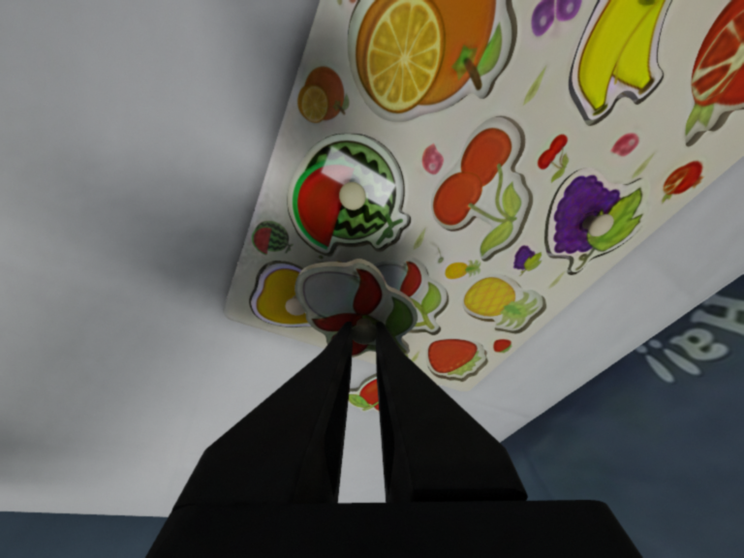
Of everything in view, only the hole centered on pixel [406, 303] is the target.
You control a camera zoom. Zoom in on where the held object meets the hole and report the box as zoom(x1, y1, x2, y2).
zoom(260, 190, 580, 510)
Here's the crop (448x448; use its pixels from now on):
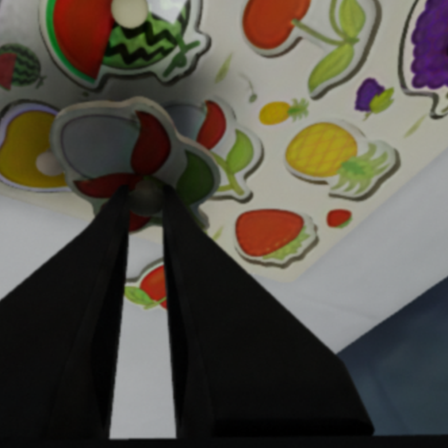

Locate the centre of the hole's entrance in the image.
[205, 158]

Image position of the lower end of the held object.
[143, 173]

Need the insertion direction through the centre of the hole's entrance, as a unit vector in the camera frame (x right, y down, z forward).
[-0.10, -0.50, 0.86]

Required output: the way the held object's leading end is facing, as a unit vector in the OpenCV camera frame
[-0.01, -0.57, 0.82]

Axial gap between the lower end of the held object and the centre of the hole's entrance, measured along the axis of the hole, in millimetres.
30 mm

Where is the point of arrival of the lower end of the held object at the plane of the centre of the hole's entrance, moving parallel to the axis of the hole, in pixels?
[139, 132]

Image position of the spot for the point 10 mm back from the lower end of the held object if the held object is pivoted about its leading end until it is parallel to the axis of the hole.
[144, 191]

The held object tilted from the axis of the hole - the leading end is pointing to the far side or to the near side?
near side

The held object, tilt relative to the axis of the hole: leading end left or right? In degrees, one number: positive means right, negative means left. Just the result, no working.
6

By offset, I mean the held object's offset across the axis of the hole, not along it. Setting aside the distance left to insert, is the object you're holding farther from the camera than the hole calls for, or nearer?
Nearer
